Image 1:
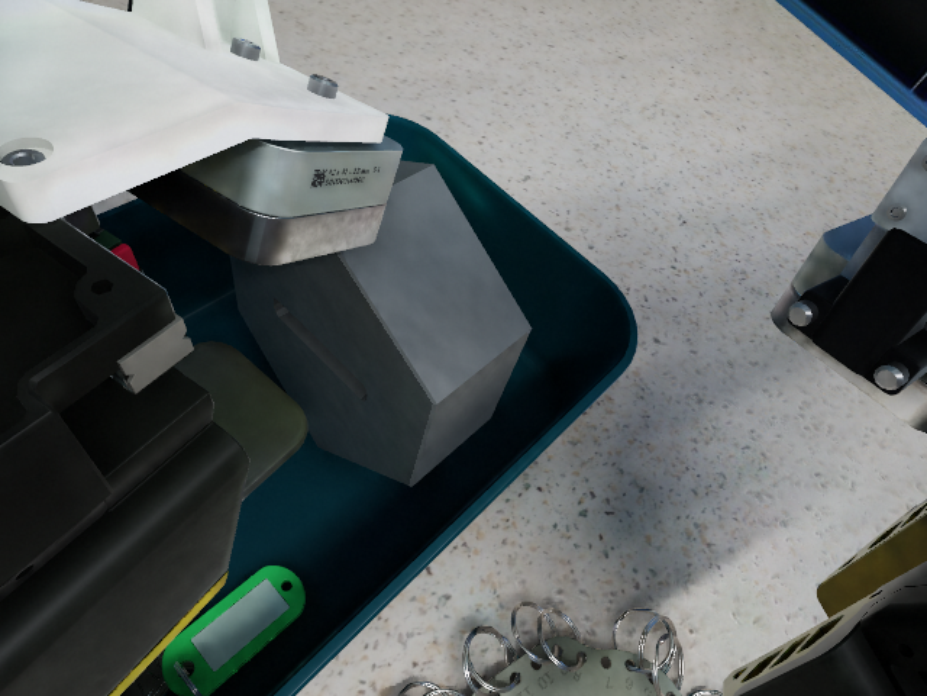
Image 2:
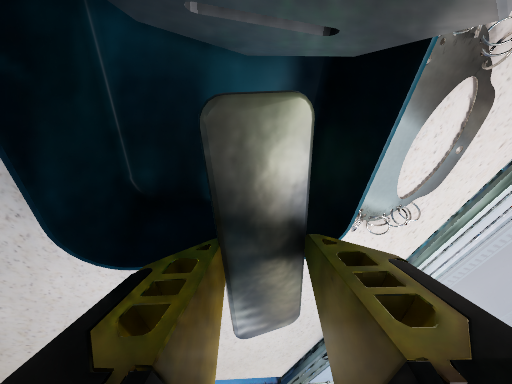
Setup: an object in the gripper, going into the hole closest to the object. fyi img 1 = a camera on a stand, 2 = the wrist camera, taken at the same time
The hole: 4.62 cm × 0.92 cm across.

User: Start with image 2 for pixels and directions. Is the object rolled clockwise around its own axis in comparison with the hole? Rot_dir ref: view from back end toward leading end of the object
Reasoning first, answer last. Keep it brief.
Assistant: Across its leading end, its midline runs from (207, 93) to (302, 89)
Matched to the hole, that would run from (208, 93) to (305, 89)
So it's rolled about 8° clockwise
Answer: Yes
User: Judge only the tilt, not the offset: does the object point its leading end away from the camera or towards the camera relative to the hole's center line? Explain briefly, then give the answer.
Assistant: If it were straight, the object would be seen about 90° from end-on
It's seen about 86° from end-on
Its back end leans 90 - 86 = 4° towards the camera, so its leading end points away from the camera
Answer: Away
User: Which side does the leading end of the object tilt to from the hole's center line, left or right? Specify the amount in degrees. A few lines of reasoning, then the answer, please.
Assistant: Leading end at (258, 91)
50 mm back along its center line: (263, 215)
If it were straight, that would be at (246, 210)
The difference has a component of 16.8 px right
At about 2.13 px/mm, that's 16.8 / 2.13 = 7.9 mm
Its back end leans asin(7.9 / 50) = 9° that way, so its leading end points left
Answer: Left, 9°
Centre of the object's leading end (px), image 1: (268, 379)
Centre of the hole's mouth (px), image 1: (318, 348)
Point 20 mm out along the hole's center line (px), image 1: (265, 383)
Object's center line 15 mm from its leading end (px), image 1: (229, 409)
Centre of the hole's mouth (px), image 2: (265, 20)
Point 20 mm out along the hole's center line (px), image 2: (258, 95)
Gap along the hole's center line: 18.7 mm
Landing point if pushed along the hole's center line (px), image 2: (265, 20)
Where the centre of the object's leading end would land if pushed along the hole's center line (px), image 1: (318, 347)
